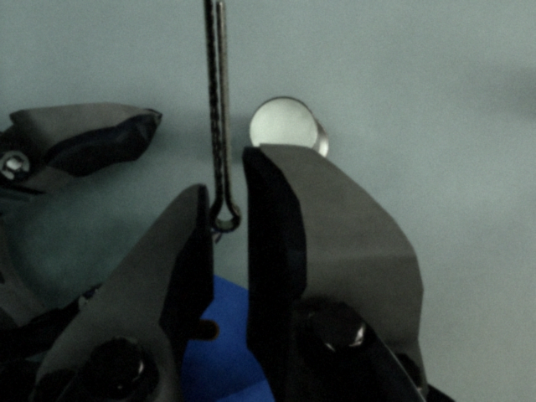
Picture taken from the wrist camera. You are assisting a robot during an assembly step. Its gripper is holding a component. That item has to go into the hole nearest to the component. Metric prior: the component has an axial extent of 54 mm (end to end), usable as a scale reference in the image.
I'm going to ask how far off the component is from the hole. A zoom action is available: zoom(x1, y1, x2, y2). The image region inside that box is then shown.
zoom(60, 90, 360, 390)
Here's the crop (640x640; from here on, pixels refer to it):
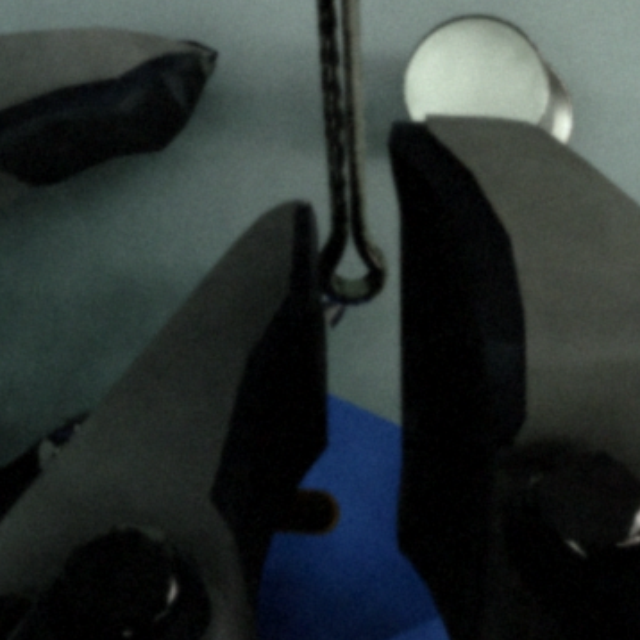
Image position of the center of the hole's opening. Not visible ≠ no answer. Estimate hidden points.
[290, 510]
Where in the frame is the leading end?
[353, 302]
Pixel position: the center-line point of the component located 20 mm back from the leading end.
[345, 137]
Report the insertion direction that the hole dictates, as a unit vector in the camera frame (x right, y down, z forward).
[-0.17, 0.83, 0.53]
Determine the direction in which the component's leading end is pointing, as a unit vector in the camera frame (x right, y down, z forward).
[0.00, 0.85, 0.53]
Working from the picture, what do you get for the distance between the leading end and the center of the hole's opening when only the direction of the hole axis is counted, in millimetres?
33.5
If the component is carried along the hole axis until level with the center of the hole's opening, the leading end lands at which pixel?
[318, 522]
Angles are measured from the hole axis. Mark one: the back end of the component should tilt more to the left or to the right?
right
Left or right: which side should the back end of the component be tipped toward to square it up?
Right
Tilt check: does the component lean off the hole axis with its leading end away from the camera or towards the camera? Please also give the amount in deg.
1 degree towards
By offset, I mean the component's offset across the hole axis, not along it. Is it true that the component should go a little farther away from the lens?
Yes
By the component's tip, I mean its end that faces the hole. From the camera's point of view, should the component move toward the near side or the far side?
Toward the far side.
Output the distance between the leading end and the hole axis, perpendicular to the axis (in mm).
3.9
